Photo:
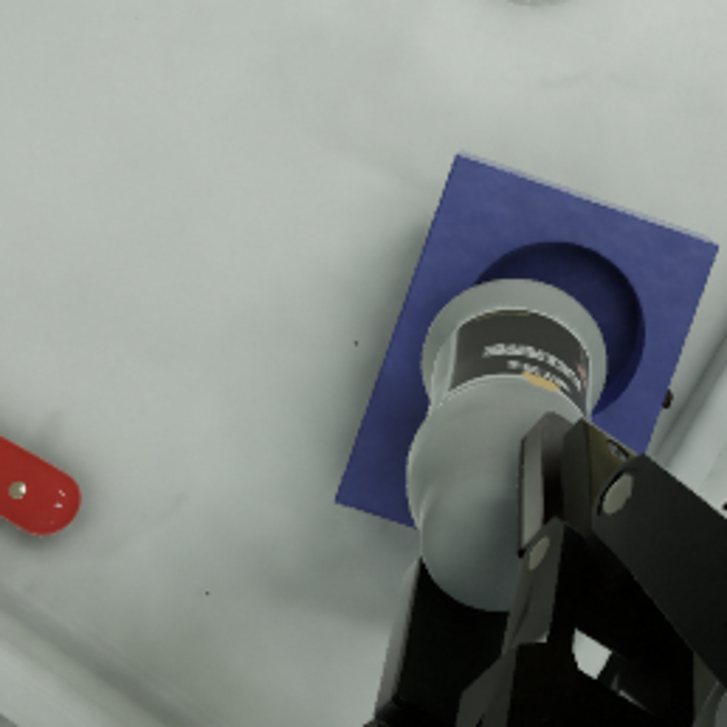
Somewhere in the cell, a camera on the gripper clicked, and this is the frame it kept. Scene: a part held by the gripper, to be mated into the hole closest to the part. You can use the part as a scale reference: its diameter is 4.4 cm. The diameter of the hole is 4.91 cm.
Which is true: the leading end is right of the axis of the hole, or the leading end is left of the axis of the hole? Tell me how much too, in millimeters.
9.7 mm left

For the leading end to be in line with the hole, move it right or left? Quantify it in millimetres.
9.7 mm right

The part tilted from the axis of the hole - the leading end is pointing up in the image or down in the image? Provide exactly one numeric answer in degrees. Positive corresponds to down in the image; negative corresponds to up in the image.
-14

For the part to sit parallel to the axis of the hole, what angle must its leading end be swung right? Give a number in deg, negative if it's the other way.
-2

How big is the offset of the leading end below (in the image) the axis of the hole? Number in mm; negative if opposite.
0.9

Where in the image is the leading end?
(514, 361)

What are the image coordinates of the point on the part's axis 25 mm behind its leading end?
(509, 416)

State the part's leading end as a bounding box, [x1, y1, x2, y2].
[422, 276, 606, 441]

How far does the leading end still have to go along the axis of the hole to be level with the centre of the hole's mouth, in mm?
Can't tell exactly from nearly end-on: roughly 1 to 31 mm. A look from the side would settle it.

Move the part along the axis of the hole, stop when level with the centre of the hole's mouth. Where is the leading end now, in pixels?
(515, 337)

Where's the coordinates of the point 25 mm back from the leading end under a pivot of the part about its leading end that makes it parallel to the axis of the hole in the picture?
(513, 389)

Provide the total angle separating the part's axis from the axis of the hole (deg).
14
